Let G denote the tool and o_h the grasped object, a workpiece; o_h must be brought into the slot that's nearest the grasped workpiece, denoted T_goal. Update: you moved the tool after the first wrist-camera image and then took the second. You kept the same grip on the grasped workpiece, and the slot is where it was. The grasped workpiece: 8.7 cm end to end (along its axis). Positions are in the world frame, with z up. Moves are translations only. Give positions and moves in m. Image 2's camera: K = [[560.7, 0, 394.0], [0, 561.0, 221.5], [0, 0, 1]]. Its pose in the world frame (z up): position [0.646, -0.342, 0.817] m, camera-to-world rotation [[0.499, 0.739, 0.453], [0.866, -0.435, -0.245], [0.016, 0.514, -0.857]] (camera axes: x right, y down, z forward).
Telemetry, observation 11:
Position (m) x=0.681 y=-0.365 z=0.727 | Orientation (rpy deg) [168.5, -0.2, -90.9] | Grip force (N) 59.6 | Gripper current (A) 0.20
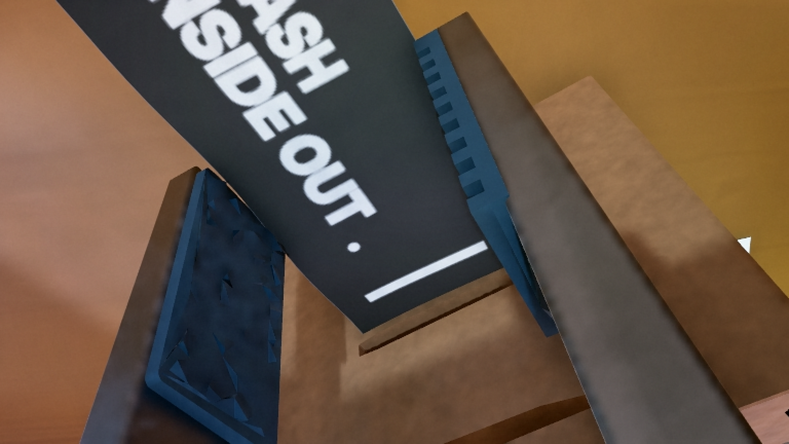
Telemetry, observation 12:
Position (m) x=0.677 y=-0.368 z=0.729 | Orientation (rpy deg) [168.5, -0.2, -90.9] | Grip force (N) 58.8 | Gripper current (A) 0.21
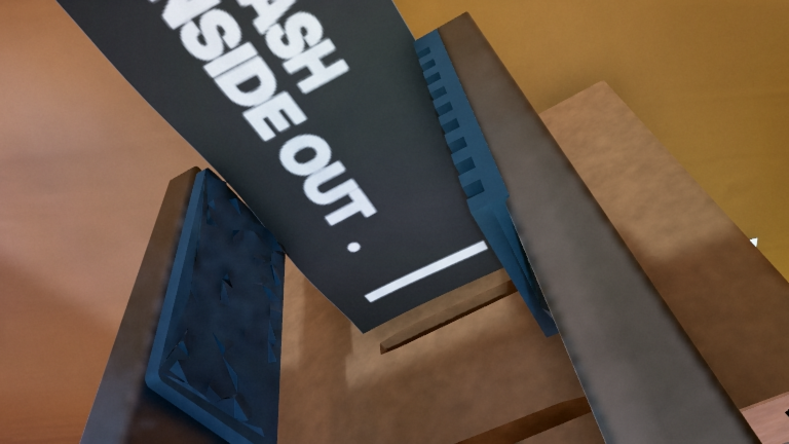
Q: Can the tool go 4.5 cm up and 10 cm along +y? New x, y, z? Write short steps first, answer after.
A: Now at x=0.677 y=-0.368 z=0.729
Move by x=0.000 y=0.100 z=0.045
x: 0.677 + 0.000 = 0.677
y: -0.368 + 0.100 = -0.268
z: 0.729 + 0.045 = 0.774
So: x=0.677 y=-0.268 z=0.774

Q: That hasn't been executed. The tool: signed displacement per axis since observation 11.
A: x=-0.004 y=-0.003 z=0.002
